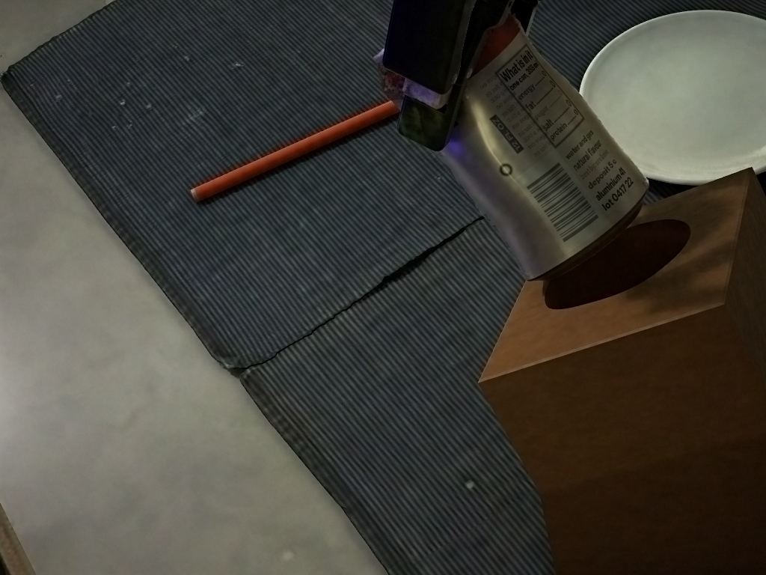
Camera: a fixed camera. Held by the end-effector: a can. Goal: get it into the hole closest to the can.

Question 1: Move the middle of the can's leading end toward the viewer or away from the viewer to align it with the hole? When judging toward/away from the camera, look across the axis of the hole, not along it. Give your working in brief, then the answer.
Leading end at (593, 241), hole at (614, 263)
Gap along the axis ≈ 9.7 mm
Pushed straight in, it lands at (602, 260)
Its miss has a component of 8.3 px away from the viewer
Scale that way ≈ 0.8 px/mm
Offset = 8.3 / 0.8 = 10.4 mm
=> toward

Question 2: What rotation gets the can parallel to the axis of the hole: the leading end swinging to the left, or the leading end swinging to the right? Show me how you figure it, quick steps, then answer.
Leading end at (593, 241)
50 mm back along its center line: (523, 152)
If it were straight, that would be at (542, 143)
The difference has a component of 22.1 px to the left
At about 2.35 px/mm, that's 22.1 / 2.35 = 9.4 mm
Its rear end leans asin(9.4 / 50) = 11° that way, so its leading end points to the right
=> left

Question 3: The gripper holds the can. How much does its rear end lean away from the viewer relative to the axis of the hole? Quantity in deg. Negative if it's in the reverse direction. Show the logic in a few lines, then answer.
If it were straight, the can would be seen about 71° from end-on
It's seen about 77° from end-on
Its rear end leans 77 - 71 = 6° away from the viewer, so its leading end points toward the viewer
=> 6

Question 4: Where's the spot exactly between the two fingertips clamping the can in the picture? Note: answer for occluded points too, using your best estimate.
(454, 112)

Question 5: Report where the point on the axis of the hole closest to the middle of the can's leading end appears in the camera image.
(604, 244)

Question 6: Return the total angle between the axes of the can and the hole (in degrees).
13°
